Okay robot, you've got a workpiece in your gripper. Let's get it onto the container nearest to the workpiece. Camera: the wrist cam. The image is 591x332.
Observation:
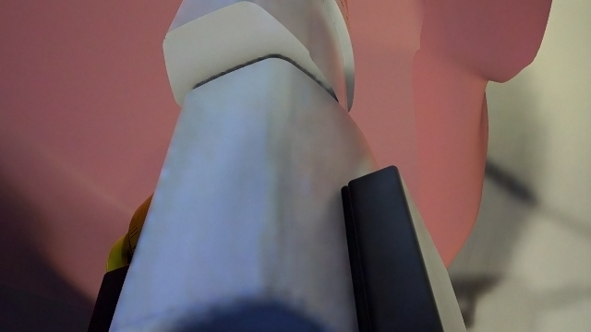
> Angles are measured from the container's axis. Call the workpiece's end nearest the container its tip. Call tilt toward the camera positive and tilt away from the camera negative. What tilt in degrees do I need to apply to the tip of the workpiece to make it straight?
+3°
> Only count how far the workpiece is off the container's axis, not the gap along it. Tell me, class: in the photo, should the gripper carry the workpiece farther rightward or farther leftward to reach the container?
It should carry it farther leftward.
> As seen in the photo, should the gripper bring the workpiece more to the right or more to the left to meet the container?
It should bring it more to the left.
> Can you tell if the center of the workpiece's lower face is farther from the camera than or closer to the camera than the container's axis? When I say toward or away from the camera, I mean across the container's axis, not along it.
farther
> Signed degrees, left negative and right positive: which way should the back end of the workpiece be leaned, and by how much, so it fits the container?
-2°
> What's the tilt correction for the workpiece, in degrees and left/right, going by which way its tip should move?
2° right
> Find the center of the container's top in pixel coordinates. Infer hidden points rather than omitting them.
(264,120)
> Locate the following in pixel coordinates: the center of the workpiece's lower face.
(291,180)
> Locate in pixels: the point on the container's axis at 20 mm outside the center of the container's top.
(252,203)
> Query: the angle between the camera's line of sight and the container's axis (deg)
36°
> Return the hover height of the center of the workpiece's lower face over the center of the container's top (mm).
4.4 mm
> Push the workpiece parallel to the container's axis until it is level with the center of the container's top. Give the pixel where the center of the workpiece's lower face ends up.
(292,164)
